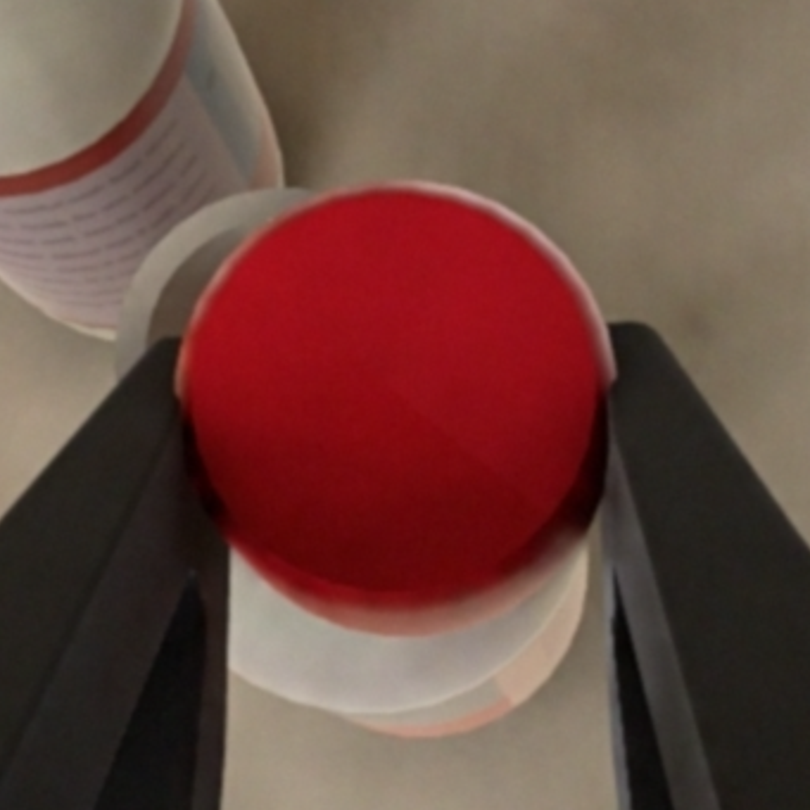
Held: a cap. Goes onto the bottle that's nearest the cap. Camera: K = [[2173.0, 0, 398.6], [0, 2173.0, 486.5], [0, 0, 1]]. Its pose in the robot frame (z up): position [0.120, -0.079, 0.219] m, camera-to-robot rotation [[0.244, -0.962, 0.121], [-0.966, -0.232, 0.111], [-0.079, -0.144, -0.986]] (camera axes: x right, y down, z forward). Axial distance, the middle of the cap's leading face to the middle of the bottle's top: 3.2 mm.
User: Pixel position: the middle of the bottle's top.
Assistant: [279, 349]
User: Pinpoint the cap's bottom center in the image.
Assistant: [407, 432]
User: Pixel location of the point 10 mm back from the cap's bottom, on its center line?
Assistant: [397, 403]
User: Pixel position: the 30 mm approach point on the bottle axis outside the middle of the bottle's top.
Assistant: [198, 225]
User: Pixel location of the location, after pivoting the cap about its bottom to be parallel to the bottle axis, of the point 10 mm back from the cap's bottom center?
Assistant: [394, 402]
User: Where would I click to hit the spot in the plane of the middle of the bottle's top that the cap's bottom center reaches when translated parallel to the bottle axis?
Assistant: [411, 441]
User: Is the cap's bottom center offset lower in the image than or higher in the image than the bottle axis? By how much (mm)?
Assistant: Lower, 6.0 mm
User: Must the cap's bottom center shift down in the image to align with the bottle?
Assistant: No
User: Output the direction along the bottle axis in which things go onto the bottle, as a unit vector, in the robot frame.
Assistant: [0.00, 0.00, -1.00]
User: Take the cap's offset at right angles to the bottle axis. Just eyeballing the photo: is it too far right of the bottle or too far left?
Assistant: It's too far right.
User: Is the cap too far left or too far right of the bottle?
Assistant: right
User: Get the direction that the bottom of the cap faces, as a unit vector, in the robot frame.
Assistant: [0.00, 0.02, -1.00]
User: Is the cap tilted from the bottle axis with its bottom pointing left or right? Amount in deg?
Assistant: Left, 0.9 deg
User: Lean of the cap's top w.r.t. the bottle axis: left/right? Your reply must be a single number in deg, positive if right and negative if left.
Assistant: 0.9
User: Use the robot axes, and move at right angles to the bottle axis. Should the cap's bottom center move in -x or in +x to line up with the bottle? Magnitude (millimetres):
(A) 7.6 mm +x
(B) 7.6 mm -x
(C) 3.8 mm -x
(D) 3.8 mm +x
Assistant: D
